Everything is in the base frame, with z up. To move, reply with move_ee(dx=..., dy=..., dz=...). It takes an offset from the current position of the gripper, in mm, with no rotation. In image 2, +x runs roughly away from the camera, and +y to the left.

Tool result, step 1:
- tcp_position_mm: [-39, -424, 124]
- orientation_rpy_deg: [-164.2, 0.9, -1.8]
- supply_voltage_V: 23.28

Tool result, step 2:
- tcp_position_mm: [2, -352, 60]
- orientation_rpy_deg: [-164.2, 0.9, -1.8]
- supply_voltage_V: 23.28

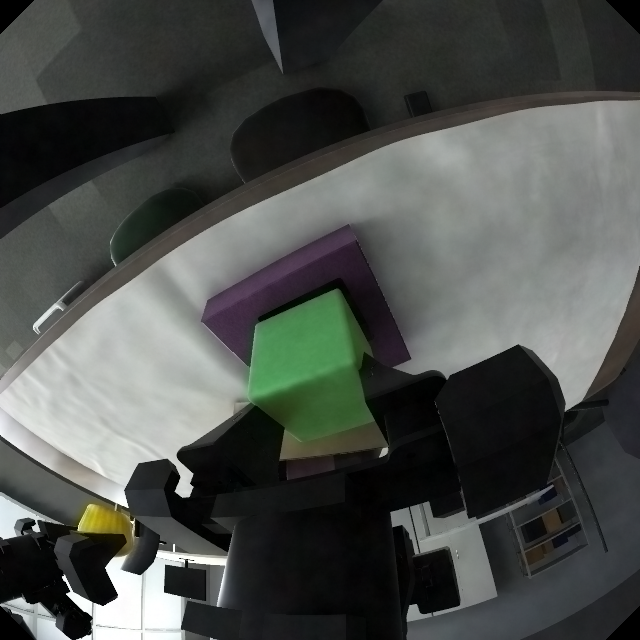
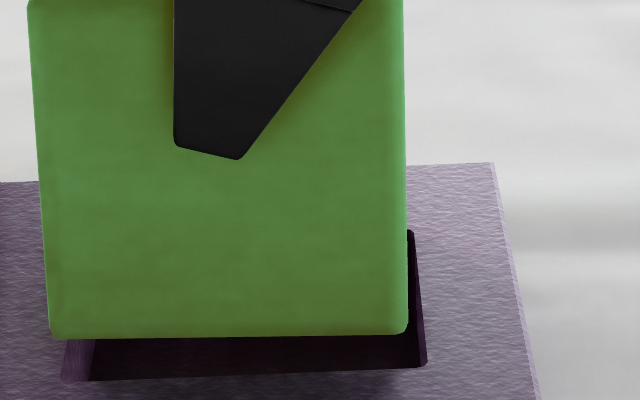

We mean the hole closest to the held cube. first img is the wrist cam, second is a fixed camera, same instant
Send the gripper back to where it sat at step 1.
move_ee(dx=-41, dy=-72, dz=64)
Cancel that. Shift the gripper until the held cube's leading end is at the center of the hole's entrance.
move_ee(dx=-4, dy=-1, dz=-4)
